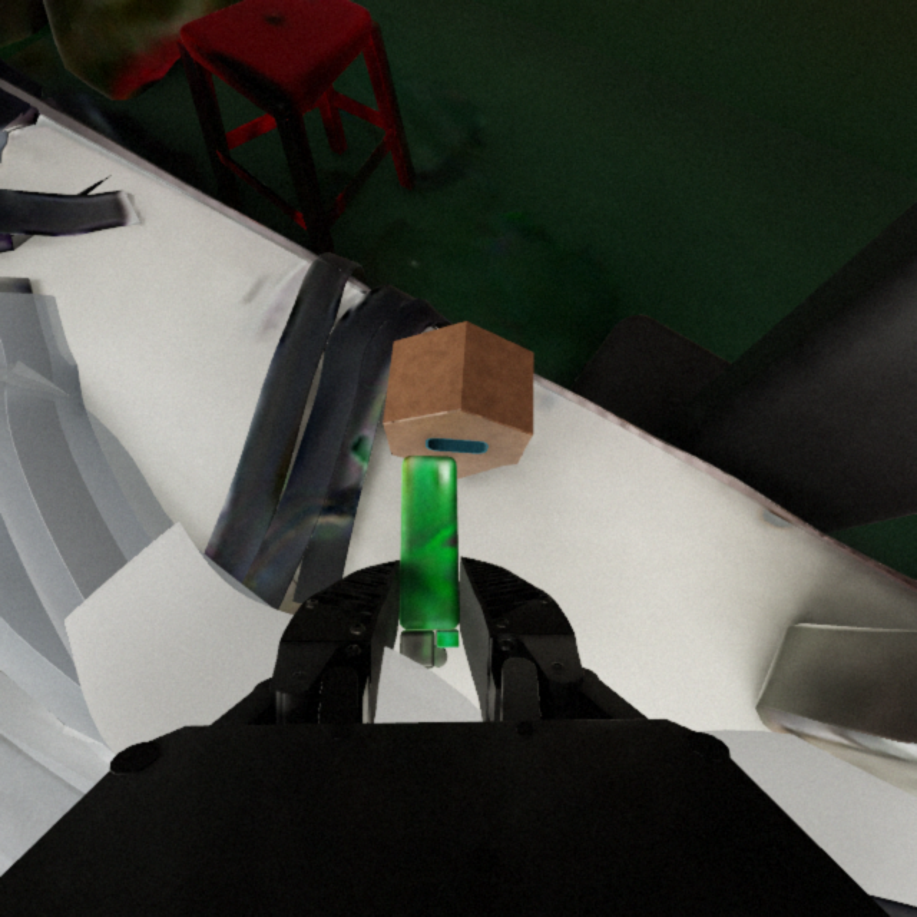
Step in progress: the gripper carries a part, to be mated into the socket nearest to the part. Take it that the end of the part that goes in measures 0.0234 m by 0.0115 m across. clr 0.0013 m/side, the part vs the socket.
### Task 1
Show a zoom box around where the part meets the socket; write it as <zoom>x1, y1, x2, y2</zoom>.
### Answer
<zoom>240, 320, 610, 690</zoom>
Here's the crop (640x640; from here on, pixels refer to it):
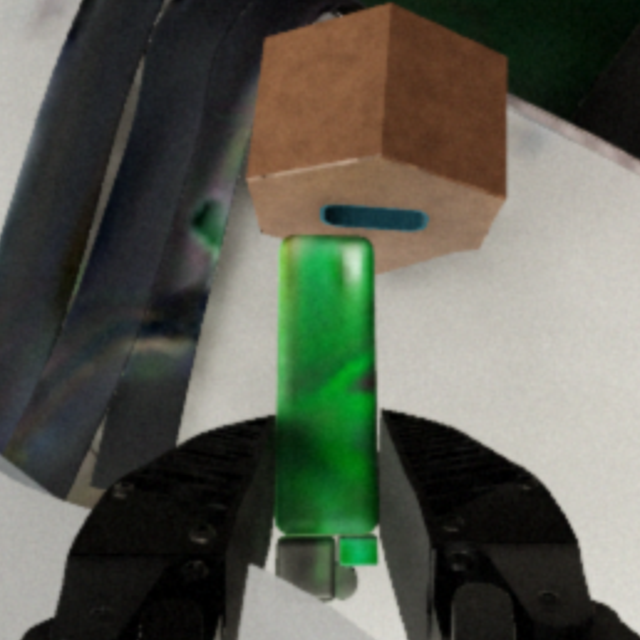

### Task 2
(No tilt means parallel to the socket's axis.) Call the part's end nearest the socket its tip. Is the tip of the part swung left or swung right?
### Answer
It's swung left.

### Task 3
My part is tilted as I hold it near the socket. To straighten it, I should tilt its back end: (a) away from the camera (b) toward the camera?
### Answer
b

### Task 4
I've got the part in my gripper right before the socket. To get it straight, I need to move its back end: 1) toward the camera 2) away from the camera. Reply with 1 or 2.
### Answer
1

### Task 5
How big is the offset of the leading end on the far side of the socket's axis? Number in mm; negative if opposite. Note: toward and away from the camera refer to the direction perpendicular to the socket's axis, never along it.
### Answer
-9

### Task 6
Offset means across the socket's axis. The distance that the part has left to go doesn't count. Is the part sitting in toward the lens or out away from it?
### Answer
in

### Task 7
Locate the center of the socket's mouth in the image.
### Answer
(373, 218)

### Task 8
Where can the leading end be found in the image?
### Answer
(326, 237)

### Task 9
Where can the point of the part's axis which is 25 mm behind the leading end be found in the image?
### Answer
(325, 339)

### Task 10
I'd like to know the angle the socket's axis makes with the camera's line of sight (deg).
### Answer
68

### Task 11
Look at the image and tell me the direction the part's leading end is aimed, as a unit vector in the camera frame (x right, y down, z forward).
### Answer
[0.00, -0.96, 0.28]

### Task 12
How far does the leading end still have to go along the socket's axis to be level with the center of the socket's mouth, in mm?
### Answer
10 mm

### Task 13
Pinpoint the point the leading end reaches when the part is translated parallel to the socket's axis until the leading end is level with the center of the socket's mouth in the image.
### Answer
(329, 201)

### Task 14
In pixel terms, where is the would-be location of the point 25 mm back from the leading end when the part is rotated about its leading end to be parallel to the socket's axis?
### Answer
(317, 337)
